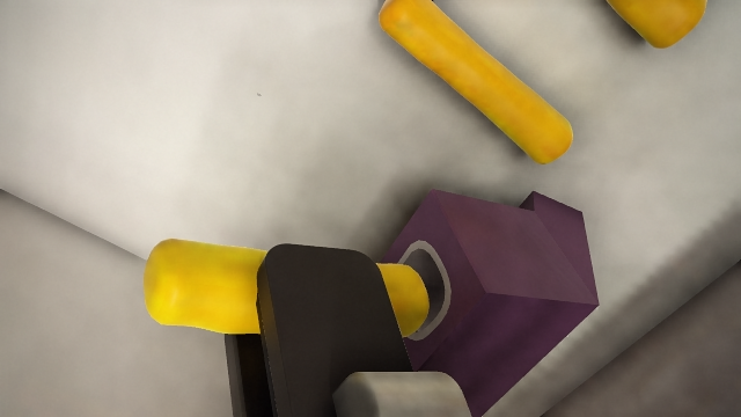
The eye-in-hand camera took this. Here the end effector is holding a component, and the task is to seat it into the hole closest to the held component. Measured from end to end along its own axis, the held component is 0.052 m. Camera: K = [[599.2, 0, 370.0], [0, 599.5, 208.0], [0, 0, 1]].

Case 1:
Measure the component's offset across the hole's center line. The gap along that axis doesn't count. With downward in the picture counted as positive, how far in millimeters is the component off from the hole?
+2.5 mm

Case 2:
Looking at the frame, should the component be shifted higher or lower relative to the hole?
Higher

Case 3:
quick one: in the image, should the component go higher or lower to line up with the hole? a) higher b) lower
a

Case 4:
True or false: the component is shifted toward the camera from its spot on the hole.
True

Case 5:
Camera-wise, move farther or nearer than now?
Farther
